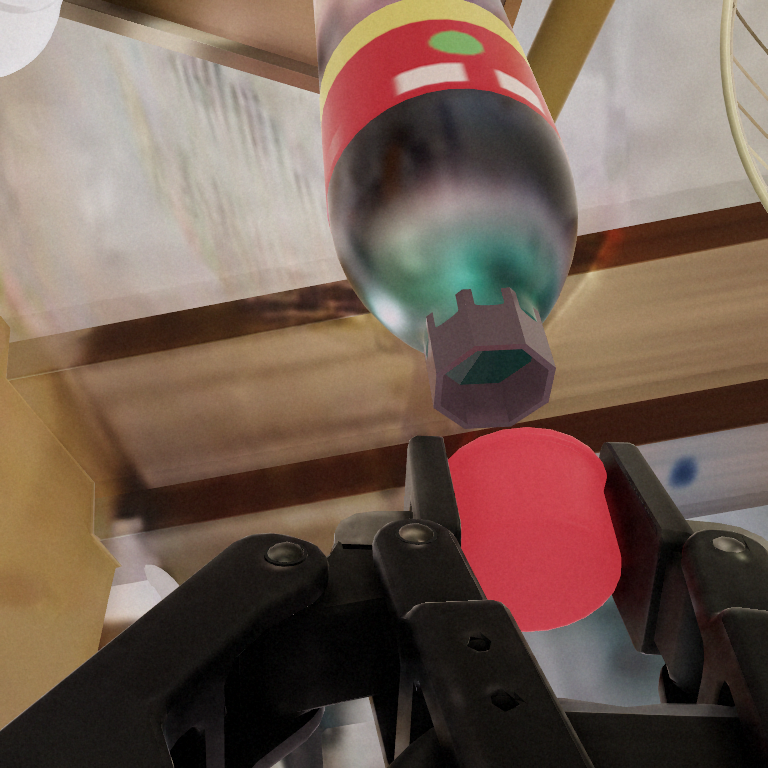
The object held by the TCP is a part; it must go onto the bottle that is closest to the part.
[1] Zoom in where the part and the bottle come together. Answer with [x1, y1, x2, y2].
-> [340, 270, 760, 690]
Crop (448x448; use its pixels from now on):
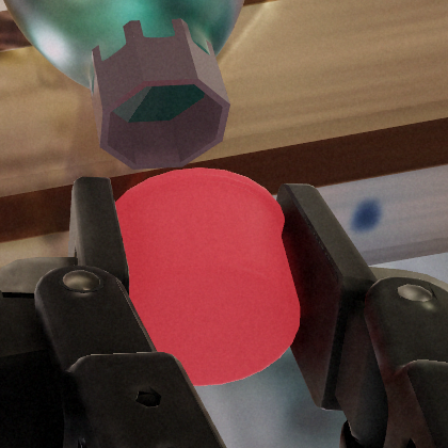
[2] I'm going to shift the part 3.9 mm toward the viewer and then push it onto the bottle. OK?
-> Not yet. Swing the part's tail end 3° to the right and 9° away from the viewer, pivoting on its leading end. Then make that move, and push it straight on.
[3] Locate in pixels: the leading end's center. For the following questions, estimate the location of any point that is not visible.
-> [191, 238]
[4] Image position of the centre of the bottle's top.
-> [163, 126]
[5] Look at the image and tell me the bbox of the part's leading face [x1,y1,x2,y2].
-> [97, 166, 285, 302]
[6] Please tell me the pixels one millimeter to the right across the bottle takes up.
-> 5.3
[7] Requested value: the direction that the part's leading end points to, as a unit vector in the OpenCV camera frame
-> [0.01, -0.60, 0.80]
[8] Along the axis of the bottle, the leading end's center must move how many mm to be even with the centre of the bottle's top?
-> 24.0 mm
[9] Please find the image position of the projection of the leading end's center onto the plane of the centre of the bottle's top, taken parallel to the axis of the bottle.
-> [166, 139]
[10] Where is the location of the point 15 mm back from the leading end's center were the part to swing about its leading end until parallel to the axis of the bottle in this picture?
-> [209, 310]
